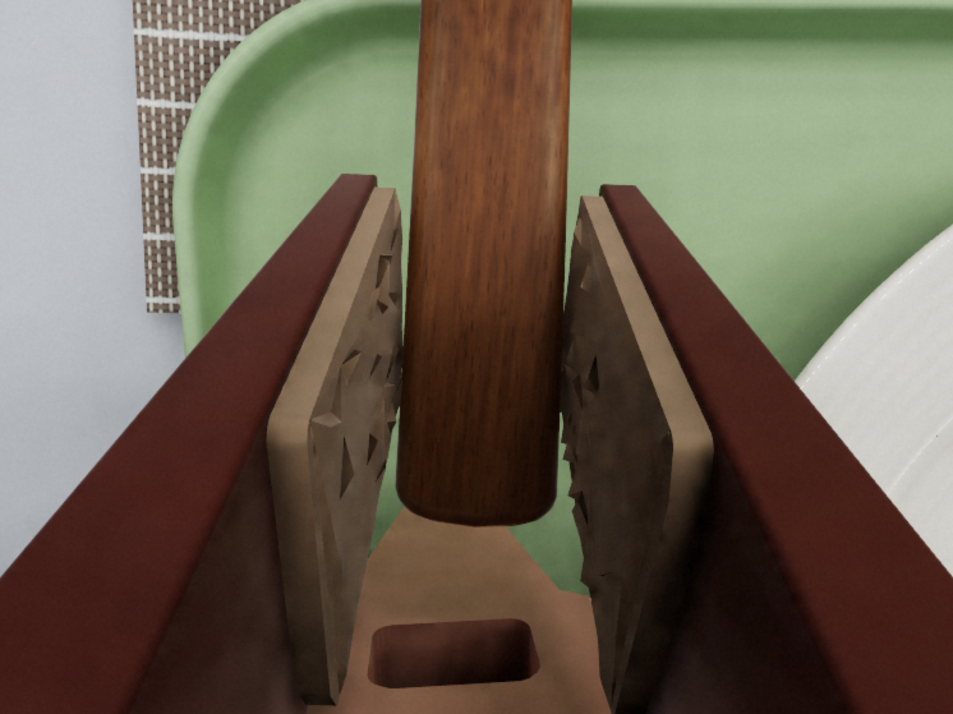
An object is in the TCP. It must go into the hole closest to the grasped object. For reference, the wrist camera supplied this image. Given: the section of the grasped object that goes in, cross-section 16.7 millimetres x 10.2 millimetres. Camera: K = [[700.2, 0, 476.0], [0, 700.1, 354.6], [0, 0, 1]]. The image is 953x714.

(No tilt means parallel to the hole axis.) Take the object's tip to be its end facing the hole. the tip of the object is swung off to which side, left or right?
left
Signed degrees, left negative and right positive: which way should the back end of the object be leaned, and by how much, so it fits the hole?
-4°
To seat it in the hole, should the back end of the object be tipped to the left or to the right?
left
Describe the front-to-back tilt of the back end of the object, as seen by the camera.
Leaning away from the camera
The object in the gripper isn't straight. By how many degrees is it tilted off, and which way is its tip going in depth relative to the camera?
5°, tip toward the camera
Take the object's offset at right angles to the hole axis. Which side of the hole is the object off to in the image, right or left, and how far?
Right, 2.9 mm
